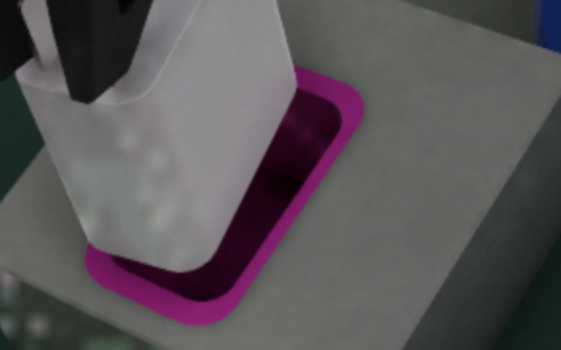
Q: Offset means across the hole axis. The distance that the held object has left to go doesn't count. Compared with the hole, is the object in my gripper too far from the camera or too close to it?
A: It's too far from the camera.
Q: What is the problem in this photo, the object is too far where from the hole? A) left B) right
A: A
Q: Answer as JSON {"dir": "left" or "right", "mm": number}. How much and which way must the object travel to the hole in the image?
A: {"dir": "right", "mm": 5}
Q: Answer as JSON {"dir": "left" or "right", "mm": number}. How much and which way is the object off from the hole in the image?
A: {"dir": "left", "mm": 5}
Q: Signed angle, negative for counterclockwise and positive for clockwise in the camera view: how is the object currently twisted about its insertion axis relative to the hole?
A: -8°
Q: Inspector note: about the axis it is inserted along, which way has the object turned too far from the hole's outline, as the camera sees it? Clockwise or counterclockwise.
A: counterclockwise
